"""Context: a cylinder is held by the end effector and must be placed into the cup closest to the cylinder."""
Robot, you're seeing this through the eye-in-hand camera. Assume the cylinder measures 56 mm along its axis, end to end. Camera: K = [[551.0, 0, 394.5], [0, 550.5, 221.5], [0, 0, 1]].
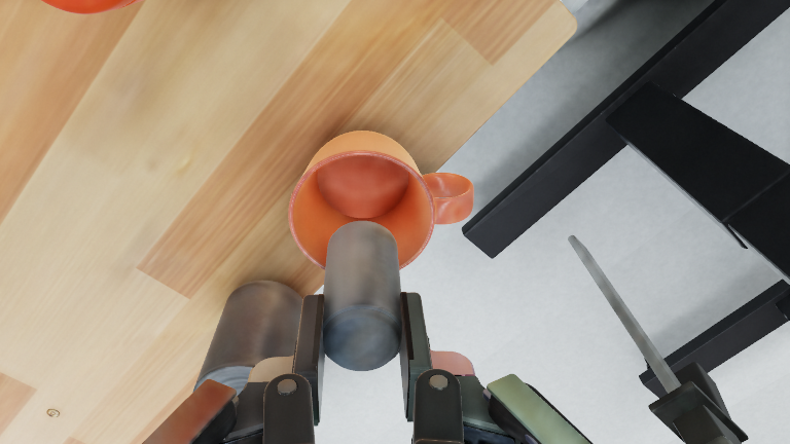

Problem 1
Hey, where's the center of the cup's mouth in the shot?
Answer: (362, 219)

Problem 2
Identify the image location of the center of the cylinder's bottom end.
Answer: (362, 249)

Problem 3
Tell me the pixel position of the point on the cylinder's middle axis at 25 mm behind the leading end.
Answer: (362, 287)

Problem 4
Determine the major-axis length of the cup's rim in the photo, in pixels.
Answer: 137

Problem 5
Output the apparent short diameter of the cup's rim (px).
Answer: 119

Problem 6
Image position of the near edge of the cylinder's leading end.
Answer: (363, 219)

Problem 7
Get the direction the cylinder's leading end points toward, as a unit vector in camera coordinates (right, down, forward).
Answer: [-0.05, -0.51, 0.86]

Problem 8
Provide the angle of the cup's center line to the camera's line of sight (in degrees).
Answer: 29

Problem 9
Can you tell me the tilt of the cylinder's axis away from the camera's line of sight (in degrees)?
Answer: 33

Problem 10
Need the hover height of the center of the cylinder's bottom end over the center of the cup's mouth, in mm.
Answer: 2.9

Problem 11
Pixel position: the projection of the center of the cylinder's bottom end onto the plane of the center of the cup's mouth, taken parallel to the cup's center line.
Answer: (362, 246)

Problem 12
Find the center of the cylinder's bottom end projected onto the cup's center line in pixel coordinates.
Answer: (362, 223)

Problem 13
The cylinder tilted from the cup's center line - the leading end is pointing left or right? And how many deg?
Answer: 0°

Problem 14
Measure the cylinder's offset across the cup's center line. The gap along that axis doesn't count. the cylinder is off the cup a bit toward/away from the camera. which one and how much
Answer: away, 12.4 mm

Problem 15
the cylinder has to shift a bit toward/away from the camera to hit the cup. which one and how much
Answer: toward, 12.4 mm

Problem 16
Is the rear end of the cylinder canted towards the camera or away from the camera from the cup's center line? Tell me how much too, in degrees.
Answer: 1° away
